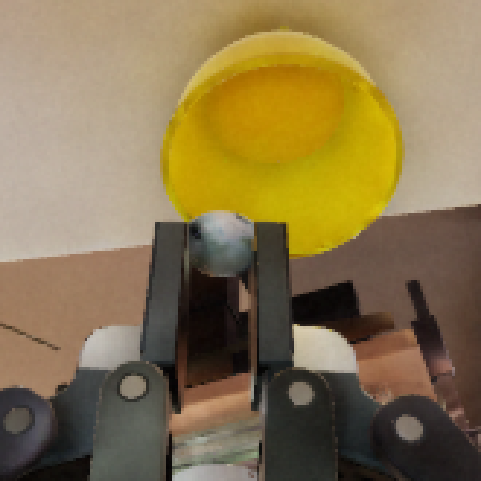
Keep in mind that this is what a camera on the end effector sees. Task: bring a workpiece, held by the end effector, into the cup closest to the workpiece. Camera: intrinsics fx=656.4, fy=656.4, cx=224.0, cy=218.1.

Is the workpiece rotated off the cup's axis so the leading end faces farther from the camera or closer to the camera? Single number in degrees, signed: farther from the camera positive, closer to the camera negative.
-3.6

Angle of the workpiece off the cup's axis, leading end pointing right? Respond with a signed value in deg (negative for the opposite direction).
0.6

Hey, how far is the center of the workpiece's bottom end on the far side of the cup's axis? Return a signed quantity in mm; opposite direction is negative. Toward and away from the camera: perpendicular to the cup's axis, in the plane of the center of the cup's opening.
9.8

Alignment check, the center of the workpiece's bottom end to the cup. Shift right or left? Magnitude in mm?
14.7 mm right

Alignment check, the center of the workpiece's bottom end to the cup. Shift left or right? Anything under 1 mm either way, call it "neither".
Right

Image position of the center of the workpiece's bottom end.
(222, 234)

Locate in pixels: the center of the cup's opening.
(281, 169)

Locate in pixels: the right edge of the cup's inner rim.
(394, 165)

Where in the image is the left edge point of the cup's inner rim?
(169, 173)

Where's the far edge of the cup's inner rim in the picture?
(281, 253)

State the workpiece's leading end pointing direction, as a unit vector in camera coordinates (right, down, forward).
[0.02, -0.67, 0.74]

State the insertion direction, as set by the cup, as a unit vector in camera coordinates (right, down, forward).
[0.01, -0.62, 0.78]

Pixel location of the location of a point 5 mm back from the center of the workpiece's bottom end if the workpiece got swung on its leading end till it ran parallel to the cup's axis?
(222, 248)

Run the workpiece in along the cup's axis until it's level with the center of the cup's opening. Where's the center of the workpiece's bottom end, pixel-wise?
(223, 203)
